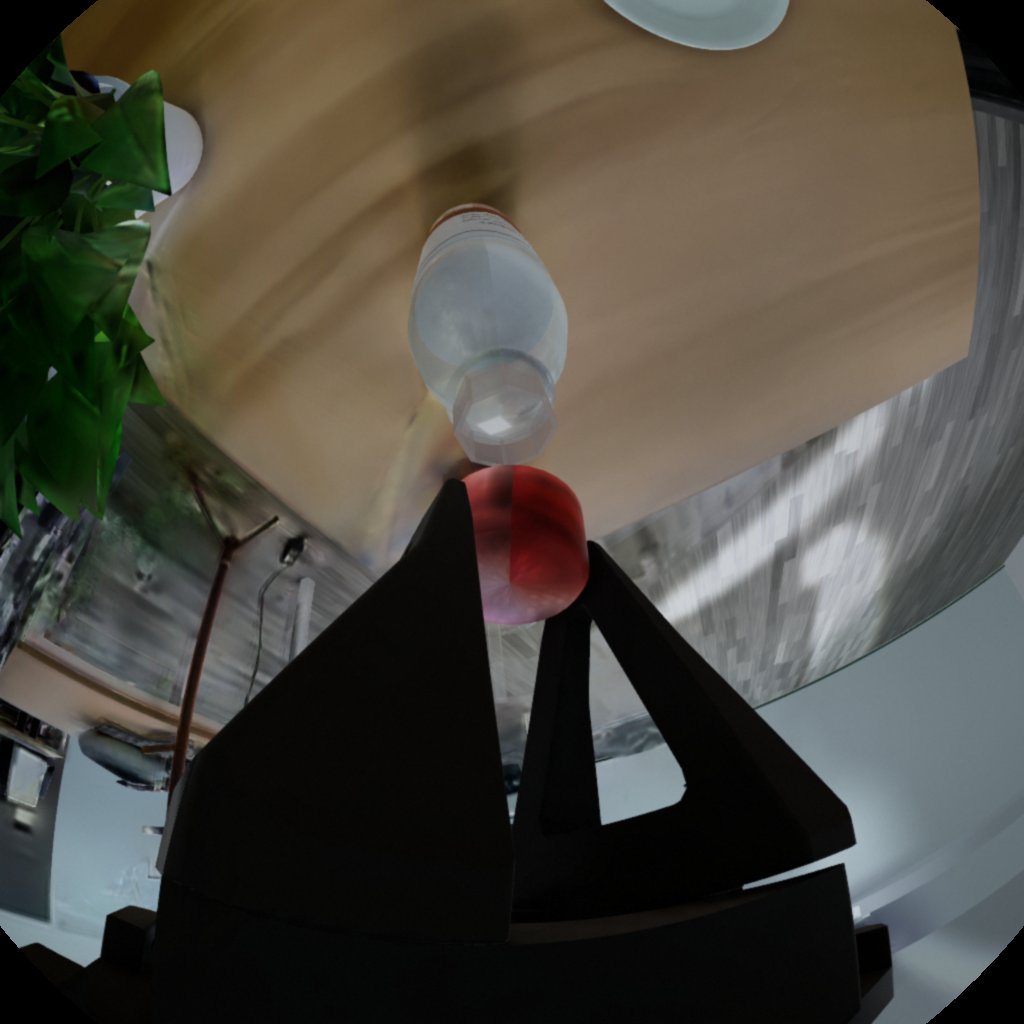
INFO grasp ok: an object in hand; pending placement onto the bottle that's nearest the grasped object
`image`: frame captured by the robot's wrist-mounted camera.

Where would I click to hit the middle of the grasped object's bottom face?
(512, 523)
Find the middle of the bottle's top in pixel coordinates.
(506, 430)
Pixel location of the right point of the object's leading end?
(584, 517)
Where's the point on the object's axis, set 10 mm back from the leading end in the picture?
(511, 556)
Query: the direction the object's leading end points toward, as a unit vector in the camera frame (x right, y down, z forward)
[0.02, -0.67, 0.74]
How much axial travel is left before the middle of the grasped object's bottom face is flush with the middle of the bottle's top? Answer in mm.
27.1 mm
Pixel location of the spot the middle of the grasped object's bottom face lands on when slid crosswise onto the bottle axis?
(520, 504)
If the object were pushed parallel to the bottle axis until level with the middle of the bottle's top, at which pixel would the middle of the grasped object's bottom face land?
(499, 448)
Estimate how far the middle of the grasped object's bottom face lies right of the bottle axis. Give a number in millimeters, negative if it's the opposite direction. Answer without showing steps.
-2.6
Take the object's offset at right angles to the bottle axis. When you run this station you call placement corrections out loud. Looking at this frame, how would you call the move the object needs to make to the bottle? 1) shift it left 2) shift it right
2
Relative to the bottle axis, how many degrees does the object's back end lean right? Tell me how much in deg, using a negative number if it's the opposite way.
-7
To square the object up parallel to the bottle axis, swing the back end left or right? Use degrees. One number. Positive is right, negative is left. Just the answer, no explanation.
7
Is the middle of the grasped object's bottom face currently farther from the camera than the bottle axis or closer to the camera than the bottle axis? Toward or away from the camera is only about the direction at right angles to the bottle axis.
Farther
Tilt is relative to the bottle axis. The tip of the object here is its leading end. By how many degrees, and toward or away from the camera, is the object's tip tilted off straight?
5 degrees, away from the camera.
